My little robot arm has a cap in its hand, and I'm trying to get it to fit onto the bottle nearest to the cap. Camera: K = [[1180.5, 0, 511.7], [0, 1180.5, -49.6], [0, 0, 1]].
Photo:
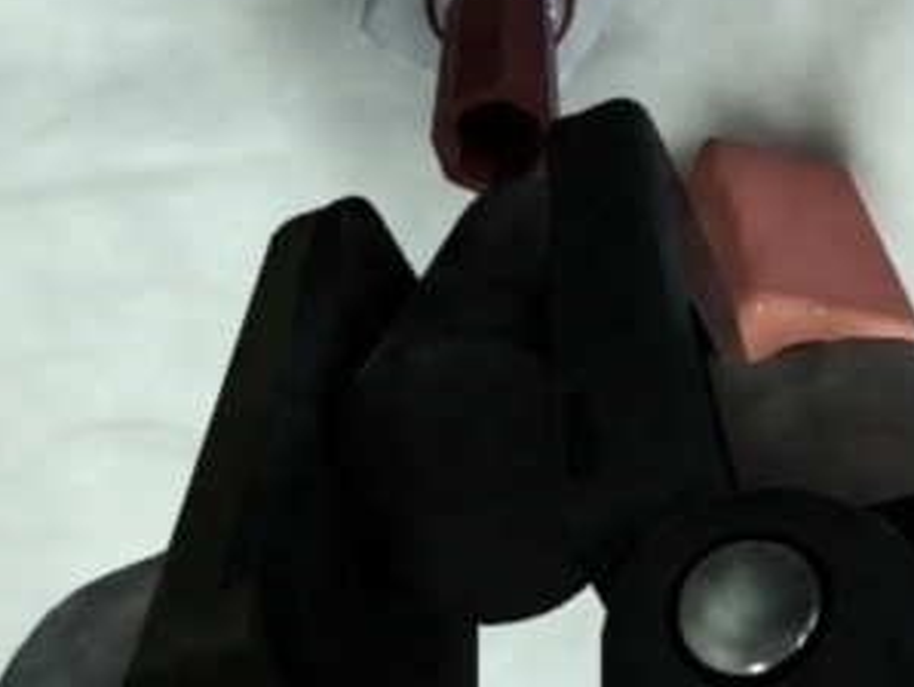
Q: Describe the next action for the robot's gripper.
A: Tilt the cap's back end 8 degrees right and 19 degrees away from the camera, pivoting on its leading end. Shift the cap 4.2 mm left and 2.2 mm towards the camera. Then guide it straight on.
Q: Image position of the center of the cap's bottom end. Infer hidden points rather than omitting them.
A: (544, 272)
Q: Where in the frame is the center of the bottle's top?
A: (496, 143)
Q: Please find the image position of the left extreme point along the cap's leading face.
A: (445, 268)
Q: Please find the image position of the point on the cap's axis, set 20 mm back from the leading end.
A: (511, 371)
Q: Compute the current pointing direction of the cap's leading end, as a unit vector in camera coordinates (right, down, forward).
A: [0.14, -0.06, 0.99]
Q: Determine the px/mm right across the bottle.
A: 10.4
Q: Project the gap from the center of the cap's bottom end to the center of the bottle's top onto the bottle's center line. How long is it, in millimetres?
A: 16.8 mm
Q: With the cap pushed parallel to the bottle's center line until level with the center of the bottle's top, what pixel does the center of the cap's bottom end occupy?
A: (539, 162)
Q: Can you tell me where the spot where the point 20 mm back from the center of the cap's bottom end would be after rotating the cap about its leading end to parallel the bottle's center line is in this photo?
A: (551, 457)
